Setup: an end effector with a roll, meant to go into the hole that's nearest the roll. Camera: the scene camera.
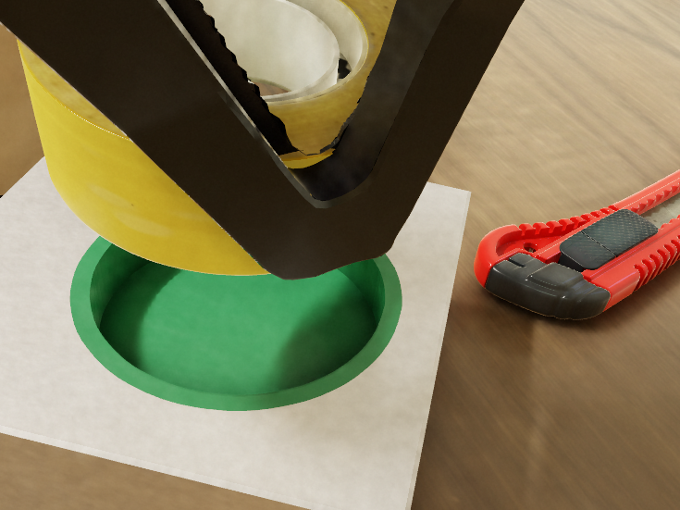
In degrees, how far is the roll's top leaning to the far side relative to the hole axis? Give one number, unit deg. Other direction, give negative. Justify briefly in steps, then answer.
If it were straight, the roll would be seen about 59° from end-on
It's seen about 52° from end-on
Its top leans 59 - 52 = 7° to the near side, so its lower end points to the far side
Final answer: -7
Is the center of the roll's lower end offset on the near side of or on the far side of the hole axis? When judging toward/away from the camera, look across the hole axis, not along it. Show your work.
Lower end at (237, 144), hole at (242, 283)
Gap along the axis ≈ 34.5 mm
Pushed straight in, it lands at (239, 308)
Its miss has a component of 25.3 px to the near side
Scale that way ≈ 3.57 px/mm
Offset = 25.3 / 3.57 = 7.1 mm
Final answer: Near side
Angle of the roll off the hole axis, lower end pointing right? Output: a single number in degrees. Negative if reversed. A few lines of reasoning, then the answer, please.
Lower end at (237, 144)
10 mm back along its center line: (238, 87)
If it were straight, that would be at (237, 82)
The difference has a component of 1.1 px right
At about 7.14 px/mm, that's 1.1 / 7.14 = 0.2 mm
Its top leans asin(0.2 / 10) = 1° that way, so its lower end points left
Final answer: -1
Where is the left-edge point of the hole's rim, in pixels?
(88, 282)
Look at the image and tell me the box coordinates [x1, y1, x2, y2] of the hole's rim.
[90, 198, 384, 394]
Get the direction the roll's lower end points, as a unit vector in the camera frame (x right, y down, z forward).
[-0.16, 0.62, 0.77]
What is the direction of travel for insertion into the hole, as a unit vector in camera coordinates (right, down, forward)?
[-0.13, 0.71, 0.70]
